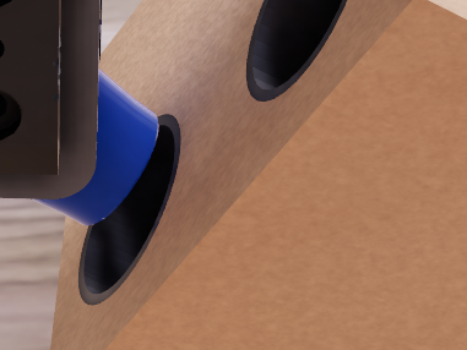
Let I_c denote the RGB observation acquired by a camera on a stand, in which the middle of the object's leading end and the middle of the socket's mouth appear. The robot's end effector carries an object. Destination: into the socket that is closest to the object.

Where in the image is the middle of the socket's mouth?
[128, 209]

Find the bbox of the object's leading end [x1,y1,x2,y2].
[80, 113, 160, 227]

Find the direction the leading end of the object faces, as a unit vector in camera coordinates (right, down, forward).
[0.80, 0.51, 0.31]

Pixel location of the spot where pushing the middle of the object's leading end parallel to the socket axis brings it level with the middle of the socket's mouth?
[140, 179]

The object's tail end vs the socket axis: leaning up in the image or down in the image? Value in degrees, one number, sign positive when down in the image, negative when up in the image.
-8

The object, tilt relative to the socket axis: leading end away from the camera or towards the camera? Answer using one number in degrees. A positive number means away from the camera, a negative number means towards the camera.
1

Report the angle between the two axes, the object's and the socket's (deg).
8

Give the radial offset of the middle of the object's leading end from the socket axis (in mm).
4
